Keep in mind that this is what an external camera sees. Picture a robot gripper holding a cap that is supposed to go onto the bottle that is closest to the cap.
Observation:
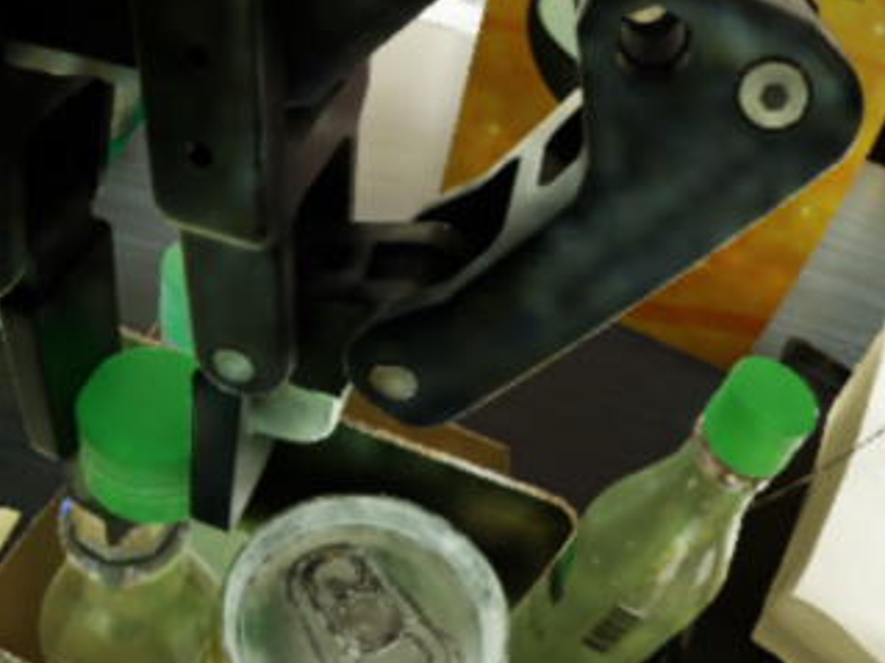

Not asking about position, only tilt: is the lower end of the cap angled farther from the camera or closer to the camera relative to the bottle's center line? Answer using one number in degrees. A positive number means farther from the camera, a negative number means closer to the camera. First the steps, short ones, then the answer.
Lower end at (156, 466)
10 mm back along its center line: (155, 432)
If it were straight, that would be at (155, 432)
The difference has a component of 0.3 px farther from the camera
At about 4.81 px/mm, that's 0.3 / 4.81 = 0.1 mm
Its top leans asin(0.1 / 10) = 1° that way, so its lower end points closer to the camera
Answer: -1

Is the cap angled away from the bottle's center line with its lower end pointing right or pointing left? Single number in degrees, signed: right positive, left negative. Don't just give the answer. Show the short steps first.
Lower end at (156, 466)
10 mm back along its center line: (155, 432)
If it were straight, that would be at (155, 432)
The difference has a component of 0.3 px left
At about 6.01 px/mm, that's 0.3 / 6.01 = 0.0 mm
Its top leans asin(0.0 / 10) = 0° that way
Answer: 0
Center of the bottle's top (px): (118, 473)
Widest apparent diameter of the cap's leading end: 144 px
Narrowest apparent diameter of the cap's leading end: 118 px
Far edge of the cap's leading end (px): (152, 410)
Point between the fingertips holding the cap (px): (152, 450)
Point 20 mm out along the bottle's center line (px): (111, 403)
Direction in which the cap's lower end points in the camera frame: [-0.08, 0.73, 0.68]
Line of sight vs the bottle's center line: 34°
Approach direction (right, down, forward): [-0.08, 0.72, 0.69]
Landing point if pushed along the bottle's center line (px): (157, 475)
